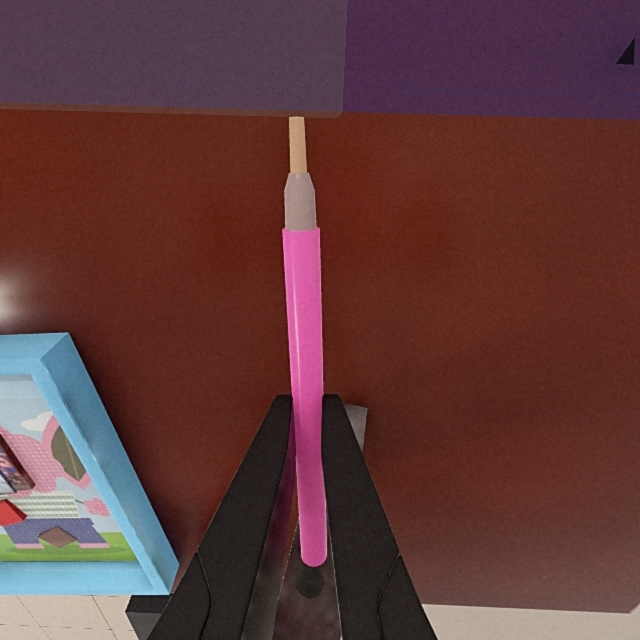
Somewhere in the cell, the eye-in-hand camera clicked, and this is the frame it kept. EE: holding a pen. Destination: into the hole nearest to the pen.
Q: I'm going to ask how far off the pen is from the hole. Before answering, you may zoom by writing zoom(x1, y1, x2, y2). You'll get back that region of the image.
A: zoom(250, 460, 420, 630)
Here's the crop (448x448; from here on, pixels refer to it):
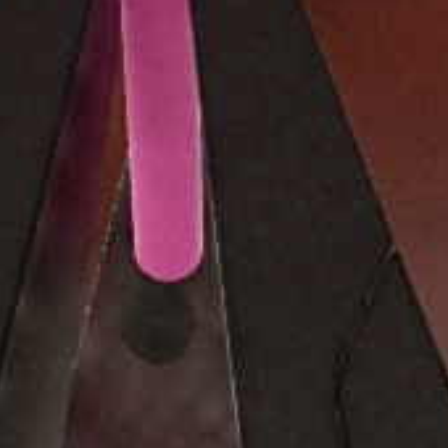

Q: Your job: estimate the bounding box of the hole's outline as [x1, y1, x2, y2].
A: [119, 279, 195, 363]

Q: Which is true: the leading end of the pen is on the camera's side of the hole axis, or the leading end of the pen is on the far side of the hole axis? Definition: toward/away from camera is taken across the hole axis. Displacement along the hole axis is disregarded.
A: Far side

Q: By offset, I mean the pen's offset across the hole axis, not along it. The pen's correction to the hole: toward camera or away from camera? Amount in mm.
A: Toward camera, 2.6 mm.

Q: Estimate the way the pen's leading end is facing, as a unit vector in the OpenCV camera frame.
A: [0.02, 0.93, 0.37]

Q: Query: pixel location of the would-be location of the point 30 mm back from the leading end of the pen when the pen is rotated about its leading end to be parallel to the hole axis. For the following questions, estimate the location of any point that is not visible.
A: [212, 72]

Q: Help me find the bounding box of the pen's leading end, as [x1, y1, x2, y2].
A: [135, 216, 203, 280]

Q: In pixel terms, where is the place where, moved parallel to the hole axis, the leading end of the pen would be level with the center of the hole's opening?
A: [157, 293]

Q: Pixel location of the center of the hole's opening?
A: [157, 320]

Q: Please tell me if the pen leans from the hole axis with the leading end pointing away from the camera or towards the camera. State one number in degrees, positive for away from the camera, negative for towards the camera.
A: -7.4

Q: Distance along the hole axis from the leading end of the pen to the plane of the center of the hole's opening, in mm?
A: 9.5 mm

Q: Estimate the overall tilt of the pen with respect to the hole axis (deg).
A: 13.5°
